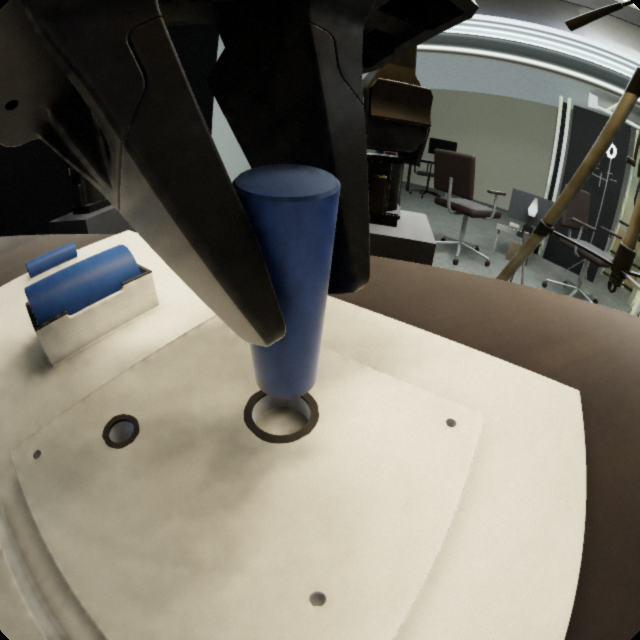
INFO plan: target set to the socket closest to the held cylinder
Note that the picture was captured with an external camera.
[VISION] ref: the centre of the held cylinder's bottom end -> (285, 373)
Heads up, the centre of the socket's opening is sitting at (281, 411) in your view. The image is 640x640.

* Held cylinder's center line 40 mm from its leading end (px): (285, 230)
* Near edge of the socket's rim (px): (282, 435)
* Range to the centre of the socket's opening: 9.0 cm
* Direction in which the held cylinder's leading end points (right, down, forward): [-0.08, 0.70, 0.71]
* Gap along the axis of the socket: 16 mm
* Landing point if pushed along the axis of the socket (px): (287, 412)
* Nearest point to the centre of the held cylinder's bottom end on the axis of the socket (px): (278, 371)

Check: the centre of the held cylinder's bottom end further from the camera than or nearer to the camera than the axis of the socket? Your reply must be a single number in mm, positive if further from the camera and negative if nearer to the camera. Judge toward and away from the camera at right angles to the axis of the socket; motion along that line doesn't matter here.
-1

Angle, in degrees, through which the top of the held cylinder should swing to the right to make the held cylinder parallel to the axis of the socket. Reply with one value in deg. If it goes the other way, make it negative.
0

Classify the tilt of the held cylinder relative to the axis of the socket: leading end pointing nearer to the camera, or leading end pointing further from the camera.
Further
